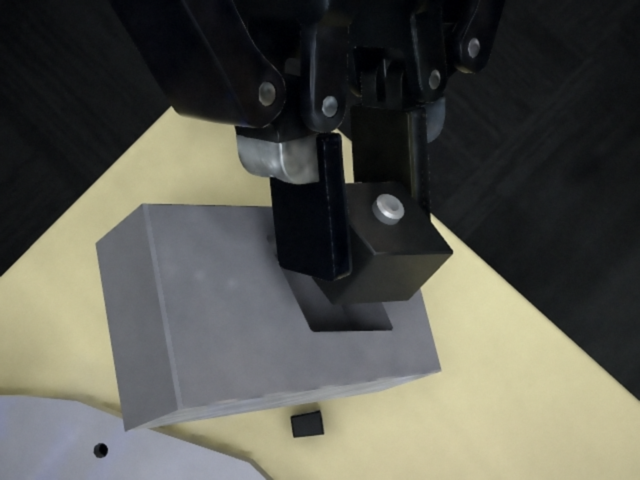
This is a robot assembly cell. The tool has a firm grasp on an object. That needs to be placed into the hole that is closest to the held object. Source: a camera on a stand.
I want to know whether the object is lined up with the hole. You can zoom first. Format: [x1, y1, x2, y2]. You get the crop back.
[230, 140, 500, 410]
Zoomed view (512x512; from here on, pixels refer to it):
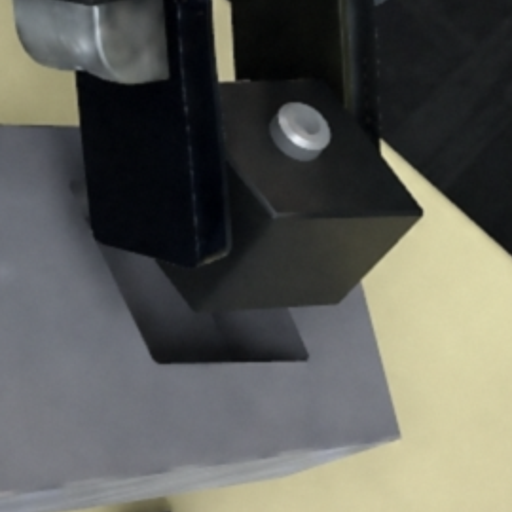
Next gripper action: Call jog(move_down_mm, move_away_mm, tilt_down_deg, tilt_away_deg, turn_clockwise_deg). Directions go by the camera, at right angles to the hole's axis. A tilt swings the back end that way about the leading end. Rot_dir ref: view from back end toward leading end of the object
jog(1.8, -1.2, 16, 2, 0)
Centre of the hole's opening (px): x=193, y=273
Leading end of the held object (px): x=219, y=246
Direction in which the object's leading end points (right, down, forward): [-0.42, 0.56, 0.71]
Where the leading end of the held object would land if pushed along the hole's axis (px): x=193, y=260
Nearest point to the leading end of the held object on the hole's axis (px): x=219, y=260
